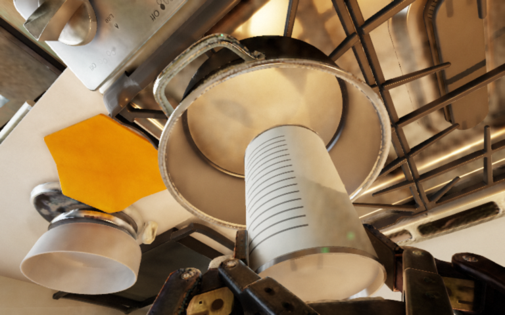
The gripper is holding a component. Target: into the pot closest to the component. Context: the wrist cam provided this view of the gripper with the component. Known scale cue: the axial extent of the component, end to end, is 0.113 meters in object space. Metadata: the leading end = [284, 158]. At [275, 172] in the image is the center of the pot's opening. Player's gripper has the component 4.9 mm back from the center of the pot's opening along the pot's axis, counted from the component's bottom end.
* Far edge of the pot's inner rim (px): [288, 228]
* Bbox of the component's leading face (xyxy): [243, 122, 325, 187]
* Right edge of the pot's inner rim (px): [384, 149]
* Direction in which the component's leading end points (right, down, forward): [-0.04, -0.62, 0.78]
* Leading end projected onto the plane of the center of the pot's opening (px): [283, 154]
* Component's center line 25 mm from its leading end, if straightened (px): [289, 178]
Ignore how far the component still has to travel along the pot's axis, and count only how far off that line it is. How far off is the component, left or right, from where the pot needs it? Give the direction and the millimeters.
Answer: 11.6 mm right
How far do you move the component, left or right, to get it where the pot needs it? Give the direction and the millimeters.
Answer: 11.6 mm left
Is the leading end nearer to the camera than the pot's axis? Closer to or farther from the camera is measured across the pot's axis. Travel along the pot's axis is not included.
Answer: Yes
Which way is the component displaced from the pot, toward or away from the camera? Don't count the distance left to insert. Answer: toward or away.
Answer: toward
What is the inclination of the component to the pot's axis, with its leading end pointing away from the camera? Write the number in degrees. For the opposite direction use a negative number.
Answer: +4
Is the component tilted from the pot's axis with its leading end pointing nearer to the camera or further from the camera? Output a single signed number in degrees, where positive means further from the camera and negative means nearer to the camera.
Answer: +4
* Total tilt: 4°
